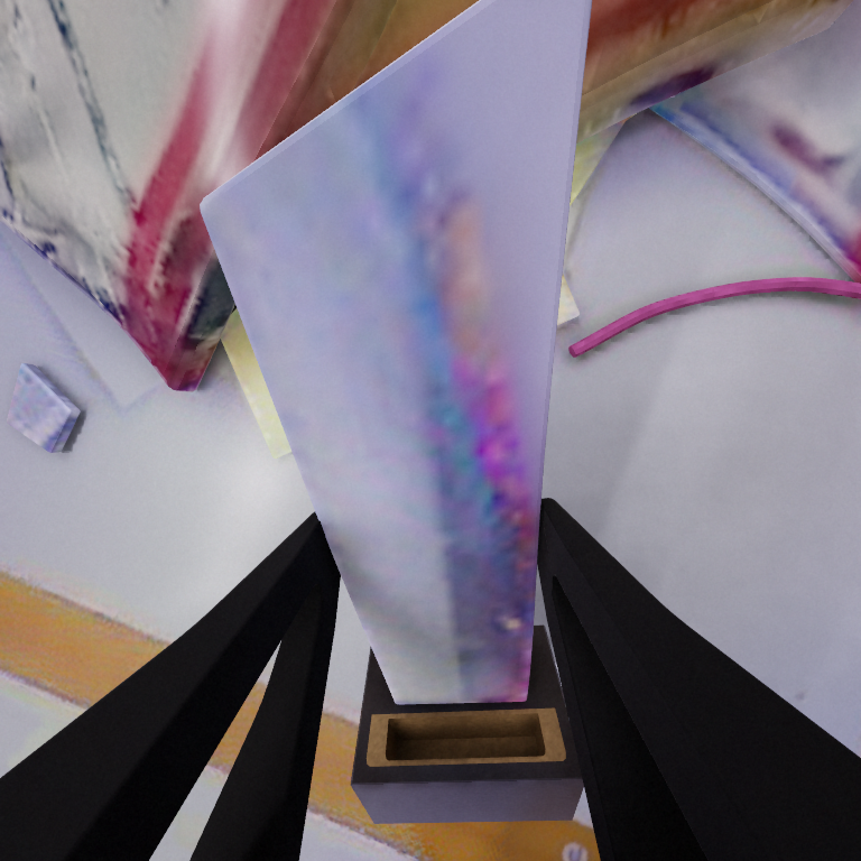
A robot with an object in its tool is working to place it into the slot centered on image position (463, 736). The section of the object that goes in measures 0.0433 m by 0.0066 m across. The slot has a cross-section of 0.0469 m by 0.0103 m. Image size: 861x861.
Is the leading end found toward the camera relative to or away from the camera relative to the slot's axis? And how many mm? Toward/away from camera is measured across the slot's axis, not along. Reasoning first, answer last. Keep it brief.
Leading end at (459, 692), slot at (463, 736)
Gap along the axis ≈ 1.1 mm
Pushed straight in, it lands at (460, 694)
Its miss has a component of 42.1 px away from the camera
Scale that way ≈ 3.8 px/mm
Offset = 42.1 / 3.8 = 11.1 mm
So: away, 11.1 mm
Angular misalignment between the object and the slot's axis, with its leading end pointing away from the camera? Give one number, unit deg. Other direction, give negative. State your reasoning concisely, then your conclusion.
Leading end at (459, 692)
50 mm back along its center line: (451, 600)
If it were straight, that would be at (448, 599)
The difference has a component of 1.1 px toward the camera
At about 3.61 px/mm, that's 1.1 / 3.61 = 0.3 mm
Its tail end leans asin(0.3 / 50) = 0° that way
So: 0
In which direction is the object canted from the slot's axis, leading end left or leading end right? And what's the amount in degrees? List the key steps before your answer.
Leading end at (459, 692)
50 mm back along its center line: (451, 600)
If it were straight, that would be at (448, 599)
The difference has a component of 2.3 px right
At about 3.92 px/mm, that's 2.3 / 3.92 = 0.6 mm
Its tail end leans asin(0.6 / 50) = 1° that way, so its leading end points left
So: left, 1°
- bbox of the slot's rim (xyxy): [384, 713, 546, 760]
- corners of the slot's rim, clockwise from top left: (388, 718), (537, 713), (546, 756), (384, 760)
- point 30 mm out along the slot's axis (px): (457, 688)
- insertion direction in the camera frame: [0.10, 0.85, 0.51]
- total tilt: 1°
